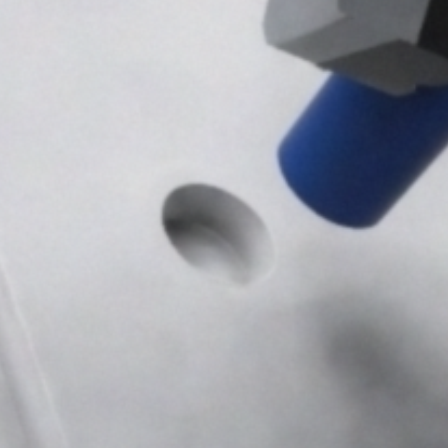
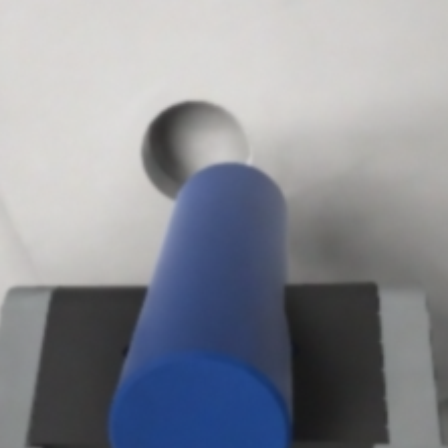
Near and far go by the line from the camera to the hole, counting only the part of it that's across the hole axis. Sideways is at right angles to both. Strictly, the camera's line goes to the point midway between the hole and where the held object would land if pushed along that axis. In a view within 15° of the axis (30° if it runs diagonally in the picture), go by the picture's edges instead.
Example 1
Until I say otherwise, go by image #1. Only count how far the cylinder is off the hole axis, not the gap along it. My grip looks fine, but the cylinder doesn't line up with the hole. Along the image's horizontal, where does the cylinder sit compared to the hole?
To the right of it.
